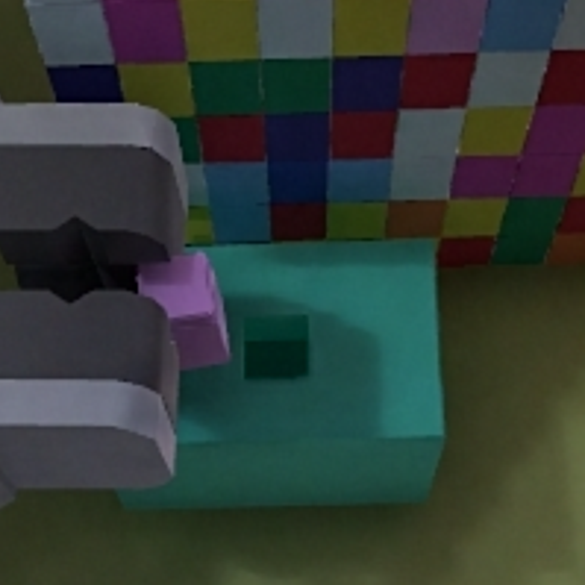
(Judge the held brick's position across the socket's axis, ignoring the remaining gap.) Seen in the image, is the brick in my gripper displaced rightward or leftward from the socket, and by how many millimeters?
Leftward, 9 mm
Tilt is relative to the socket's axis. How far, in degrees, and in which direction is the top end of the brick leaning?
4° to the left
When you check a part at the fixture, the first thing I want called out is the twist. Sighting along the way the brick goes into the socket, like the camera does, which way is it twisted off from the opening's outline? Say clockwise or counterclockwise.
counterclockwise
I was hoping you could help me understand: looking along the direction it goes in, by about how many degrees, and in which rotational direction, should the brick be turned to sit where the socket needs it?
7° clockwise
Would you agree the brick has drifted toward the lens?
Yes
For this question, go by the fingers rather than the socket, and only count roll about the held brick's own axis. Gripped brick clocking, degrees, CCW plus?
+10°
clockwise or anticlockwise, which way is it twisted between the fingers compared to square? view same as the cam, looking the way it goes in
anticlockwise
